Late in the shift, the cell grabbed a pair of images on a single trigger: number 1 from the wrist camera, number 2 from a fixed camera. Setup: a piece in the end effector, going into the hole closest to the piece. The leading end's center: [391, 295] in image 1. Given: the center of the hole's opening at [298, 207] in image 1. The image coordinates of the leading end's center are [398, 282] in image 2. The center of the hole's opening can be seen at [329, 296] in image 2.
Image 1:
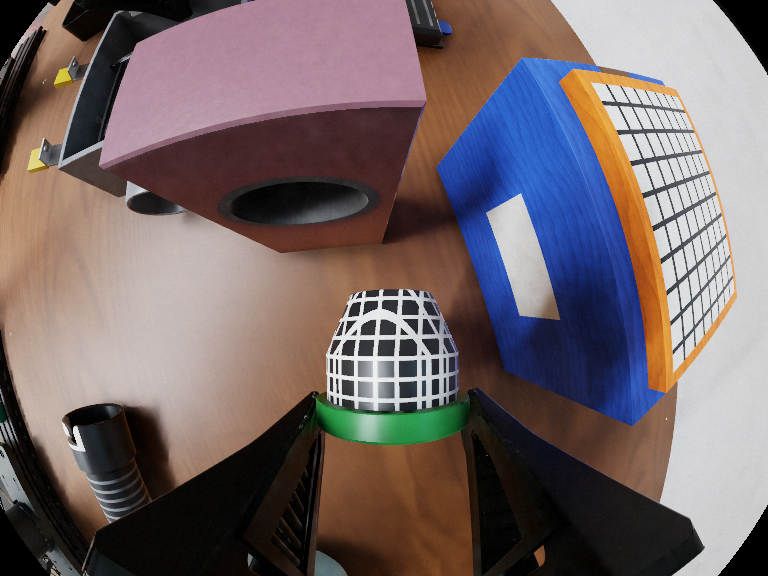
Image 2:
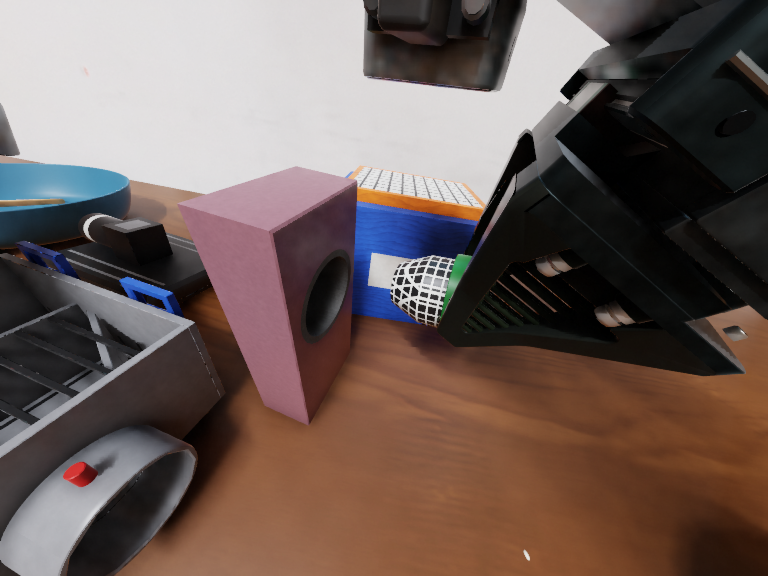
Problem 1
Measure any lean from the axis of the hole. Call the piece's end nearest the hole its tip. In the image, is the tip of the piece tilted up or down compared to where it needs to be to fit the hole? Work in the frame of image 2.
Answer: down

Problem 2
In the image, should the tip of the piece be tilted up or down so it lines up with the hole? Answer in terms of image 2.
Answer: up
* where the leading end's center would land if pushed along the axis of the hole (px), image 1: [382, 198]

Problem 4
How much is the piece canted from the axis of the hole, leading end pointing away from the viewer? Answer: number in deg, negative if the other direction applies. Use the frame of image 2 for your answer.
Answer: 9
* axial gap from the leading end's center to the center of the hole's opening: 30.3 mm
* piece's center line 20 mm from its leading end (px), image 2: [431, 290]
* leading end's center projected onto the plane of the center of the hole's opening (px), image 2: [351, 268]

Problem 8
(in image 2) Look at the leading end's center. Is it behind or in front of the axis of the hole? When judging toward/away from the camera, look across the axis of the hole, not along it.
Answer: behind

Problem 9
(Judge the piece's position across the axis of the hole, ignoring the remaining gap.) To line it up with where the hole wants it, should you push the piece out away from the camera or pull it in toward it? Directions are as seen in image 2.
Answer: Pull in
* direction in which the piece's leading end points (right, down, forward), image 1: [-0.01, -0.99, 0.17]
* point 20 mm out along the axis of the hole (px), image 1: [302, 269]
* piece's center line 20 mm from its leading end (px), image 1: [392, 362]

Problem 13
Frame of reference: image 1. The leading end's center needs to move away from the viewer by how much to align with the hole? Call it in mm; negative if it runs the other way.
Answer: 3.5

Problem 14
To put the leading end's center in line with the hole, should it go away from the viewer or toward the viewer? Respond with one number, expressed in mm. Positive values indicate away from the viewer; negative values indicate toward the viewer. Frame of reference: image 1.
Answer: 3.5
